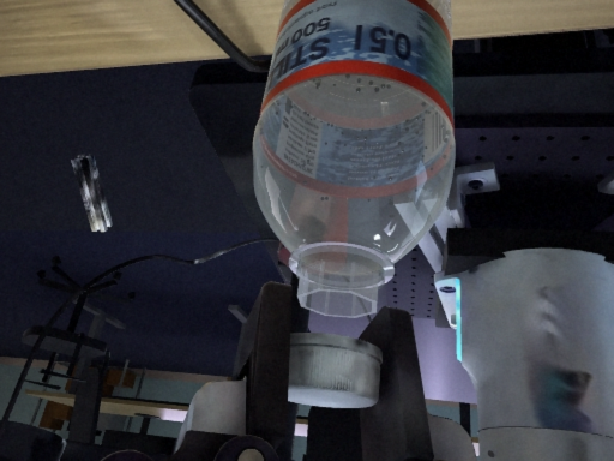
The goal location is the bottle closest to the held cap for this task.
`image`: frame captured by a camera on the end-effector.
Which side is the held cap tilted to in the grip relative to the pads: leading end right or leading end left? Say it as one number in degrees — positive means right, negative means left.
0
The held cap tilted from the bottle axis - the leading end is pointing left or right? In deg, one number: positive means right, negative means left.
-1
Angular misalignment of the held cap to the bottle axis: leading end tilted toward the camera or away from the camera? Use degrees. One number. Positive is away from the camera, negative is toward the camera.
0
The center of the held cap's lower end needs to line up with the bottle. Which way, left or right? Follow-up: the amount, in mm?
Right, 1.9 mm
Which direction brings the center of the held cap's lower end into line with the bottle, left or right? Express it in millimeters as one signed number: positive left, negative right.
-1.9
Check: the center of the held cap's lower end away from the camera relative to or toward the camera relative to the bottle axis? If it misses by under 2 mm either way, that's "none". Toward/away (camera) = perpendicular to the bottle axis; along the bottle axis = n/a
Toward
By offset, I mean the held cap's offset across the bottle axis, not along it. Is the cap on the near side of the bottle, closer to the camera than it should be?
Yes
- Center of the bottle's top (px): (337, 304)
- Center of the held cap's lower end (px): (325, 348)
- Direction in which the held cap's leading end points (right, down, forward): [0.10, -0.88, 0.47]
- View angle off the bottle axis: 70 degrees
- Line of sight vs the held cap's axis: 76 degrees
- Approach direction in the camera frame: [0.13, -0.88, 0.47]
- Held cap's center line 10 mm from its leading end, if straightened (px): (321, 389)
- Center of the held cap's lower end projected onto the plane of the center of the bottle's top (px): (331, 295)
